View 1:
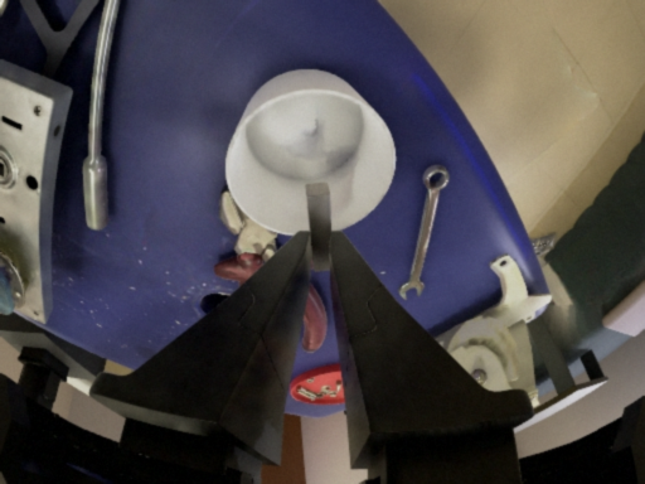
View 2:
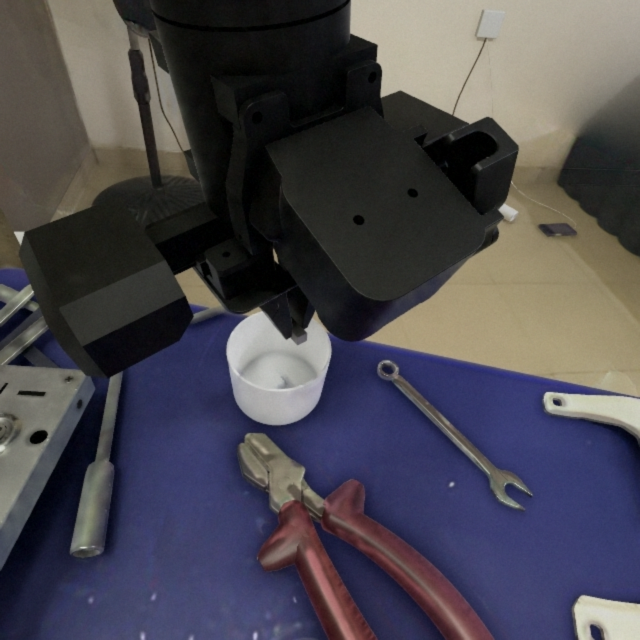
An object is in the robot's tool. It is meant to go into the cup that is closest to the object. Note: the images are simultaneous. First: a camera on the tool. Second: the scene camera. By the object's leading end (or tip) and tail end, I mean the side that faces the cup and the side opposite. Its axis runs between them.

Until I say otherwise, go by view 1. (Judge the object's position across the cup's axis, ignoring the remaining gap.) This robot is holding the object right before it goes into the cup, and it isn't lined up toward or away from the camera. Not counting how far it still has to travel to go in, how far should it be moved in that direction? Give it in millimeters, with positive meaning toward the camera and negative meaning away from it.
+5 mm

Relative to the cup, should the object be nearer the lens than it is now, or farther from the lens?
Nearer

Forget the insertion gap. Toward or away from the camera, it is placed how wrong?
Too far away from the camera
